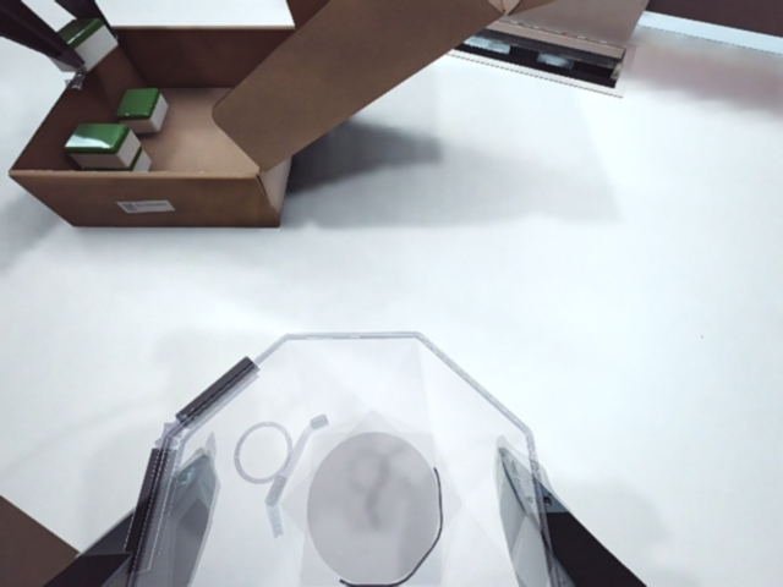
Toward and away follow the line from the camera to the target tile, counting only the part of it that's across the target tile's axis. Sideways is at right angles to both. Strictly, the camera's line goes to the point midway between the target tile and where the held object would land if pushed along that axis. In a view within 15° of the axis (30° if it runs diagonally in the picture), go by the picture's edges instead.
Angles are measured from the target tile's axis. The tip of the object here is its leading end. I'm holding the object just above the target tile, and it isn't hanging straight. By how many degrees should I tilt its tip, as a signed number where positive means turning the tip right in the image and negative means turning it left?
-6°
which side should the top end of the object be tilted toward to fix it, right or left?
right
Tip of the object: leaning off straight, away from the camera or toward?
Toward
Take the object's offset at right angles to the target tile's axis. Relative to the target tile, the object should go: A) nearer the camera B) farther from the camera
B
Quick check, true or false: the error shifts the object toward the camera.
True
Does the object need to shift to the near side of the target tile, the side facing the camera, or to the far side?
far
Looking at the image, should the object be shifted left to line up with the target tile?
No
